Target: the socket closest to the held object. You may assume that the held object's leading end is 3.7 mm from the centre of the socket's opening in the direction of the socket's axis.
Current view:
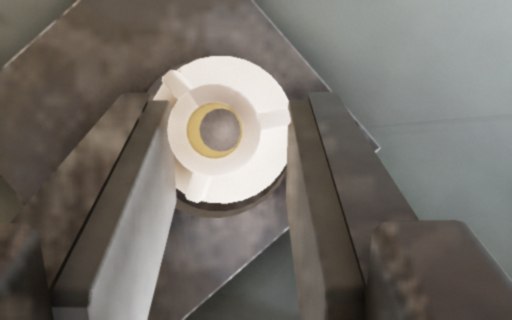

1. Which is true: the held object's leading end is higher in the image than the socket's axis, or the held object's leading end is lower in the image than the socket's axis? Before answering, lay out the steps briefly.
Leading end at (221, 130), socket at (213, 137)
Gap along the axis ≈ 3.7 mm
Pushed straight in, it lands at (223, 130)
Its miss has a component of 6.6 px toward the top of the picture
Scale that way ≈ 5.83 px/mm
Offset = 6.6 / 5.83 = 1.1 mm
Answer: higher

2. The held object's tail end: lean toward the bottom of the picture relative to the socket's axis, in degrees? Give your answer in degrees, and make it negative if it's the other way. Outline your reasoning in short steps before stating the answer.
Leading end at (221, 130)
10 mm back along its center line: (217, 130)
If it were straight, that would be at (216, 127)
The difference has a component of 2.8 px toward the bottom of the picture
At about 6.76 px/mm, that's 2.8 / 6.76 = 0.4 mm
Its tail end leans asin(0.4 / 10) = 2° that way, so its leading end points toward the top of the picture
Answer: +2

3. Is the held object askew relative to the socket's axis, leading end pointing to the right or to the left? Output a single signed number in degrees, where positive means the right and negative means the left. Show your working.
Leading end at (221, 130)
10 mm back along its center line: (217, 130)
If it were straight, that would be at (216, 127)
The difference has a component of 1.0 px to the right
At about 6.75 px/mm, that's 1.0 / 6.75 = 0.1 mm
Its tail end leans asin(0.1 / 10) = 1° that way, so its leading end points to the left
Answer: -1
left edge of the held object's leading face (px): (149, 130)
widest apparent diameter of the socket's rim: 162 px
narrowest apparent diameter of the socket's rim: 160 px
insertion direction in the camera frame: [0.01, -0.01, 1.00]
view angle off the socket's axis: 5°
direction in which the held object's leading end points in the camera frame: [0.00, -0.06, 1.00]
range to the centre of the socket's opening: 10.0 cm
